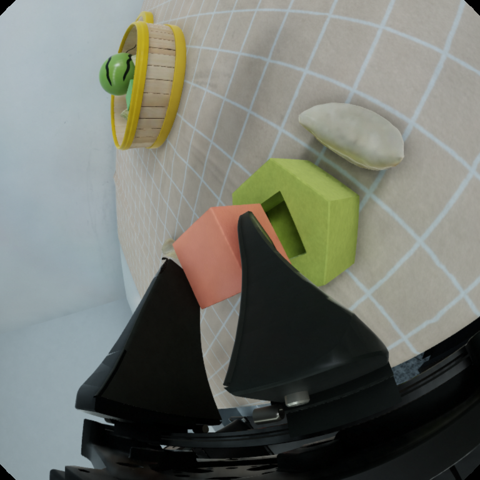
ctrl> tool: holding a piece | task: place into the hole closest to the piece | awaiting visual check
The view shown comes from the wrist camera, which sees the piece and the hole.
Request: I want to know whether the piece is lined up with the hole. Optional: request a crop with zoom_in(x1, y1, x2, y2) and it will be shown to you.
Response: zoom_in(160, 140, 370, 350)
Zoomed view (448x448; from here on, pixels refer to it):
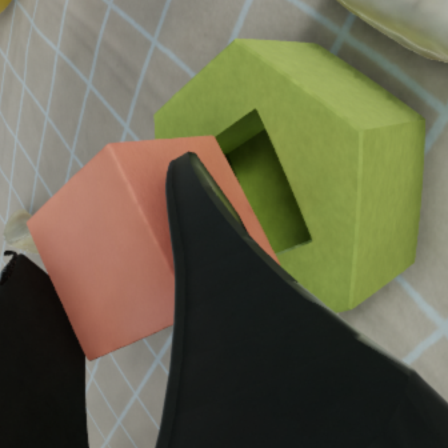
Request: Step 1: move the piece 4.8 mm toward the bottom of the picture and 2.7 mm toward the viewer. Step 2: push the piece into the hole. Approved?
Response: No. That move goes the wrong way. Swing the piece's rear end 13.0 degrees away from the viewer, pivoting on its leading end. Turn it 5.1 degrees clockwise, as seen from its rear end. Move the piece 4.8 mm toward the top of the picture and 2.7 mm toward the viewer. Then guide it straight in.
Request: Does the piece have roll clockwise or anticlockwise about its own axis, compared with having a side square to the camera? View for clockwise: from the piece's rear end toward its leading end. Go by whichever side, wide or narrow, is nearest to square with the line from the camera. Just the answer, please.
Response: Anticlockwise
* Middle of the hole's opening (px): (239, 197)
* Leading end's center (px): (197, 229)
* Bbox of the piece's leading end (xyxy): [127, 133, 283, 313]
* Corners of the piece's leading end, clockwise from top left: (127, 200), (213, 133), (283, 266), (182, 313)
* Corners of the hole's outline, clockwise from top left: (178, 163), (255, 106), (313, 242), (223, 275)
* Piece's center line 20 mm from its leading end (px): (144, 247)
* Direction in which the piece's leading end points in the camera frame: [0.63, -0.17, 0.76]
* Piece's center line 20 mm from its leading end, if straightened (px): (132, 250)
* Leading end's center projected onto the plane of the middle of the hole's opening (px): (237, 216)
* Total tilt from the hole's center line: 13.0 degrees
